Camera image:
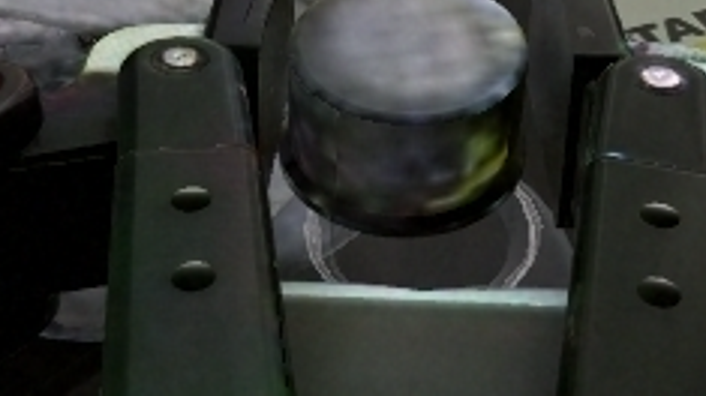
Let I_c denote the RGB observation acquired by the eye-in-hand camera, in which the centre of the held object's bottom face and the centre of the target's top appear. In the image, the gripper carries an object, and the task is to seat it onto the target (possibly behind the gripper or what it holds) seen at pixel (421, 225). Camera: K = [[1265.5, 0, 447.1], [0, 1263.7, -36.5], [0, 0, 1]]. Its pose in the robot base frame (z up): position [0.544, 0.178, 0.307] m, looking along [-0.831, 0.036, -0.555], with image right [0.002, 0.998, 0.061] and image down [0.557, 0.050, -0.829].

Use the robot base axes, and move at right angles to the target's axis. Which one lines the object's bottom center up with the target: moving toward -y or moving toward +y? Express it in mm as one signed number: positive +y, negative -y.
+3.4

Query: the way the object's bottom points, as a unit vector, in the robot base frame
[-0.01, 0.00, -1.00]

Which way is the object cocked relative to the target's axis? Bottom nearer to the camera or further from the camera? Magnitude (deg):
Further, 0.6 deg

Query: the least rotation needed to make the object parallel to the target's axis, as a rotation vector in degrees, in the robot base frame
[0, -1, 0]

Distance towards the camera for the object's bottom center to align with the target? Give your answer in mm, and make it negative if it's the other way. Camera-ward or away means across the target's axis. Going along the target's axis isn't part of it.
-6.2

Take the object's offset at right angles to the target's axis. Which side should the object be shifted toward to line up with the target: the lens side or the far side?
the far side

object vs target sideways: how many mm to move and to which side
3.3 mm, right

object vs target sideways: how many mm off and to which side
3.3 mm, left

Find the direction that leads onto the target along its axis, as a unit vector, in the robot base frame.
[0.00, 0.00, -1.00]

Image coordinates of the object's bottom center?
(402, 149)

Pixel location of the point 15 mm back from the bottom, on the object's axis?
(406, 59)

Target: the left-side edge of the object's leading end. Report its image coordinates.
(277, 142)

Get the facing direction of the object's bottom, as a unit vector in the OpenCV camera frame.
[-0.06, 0.82, 0.56]

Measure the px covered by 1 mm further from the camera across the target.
5.1

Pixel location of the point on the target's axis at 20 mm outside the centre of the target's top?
(428, 119)

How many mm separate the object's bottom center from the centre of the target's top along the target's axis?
19.9 mm

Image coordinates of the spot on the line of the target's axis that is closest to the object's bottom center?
(428, 119)

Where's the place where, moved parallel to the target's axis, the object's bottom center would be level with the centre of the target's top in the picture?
(396, 256)
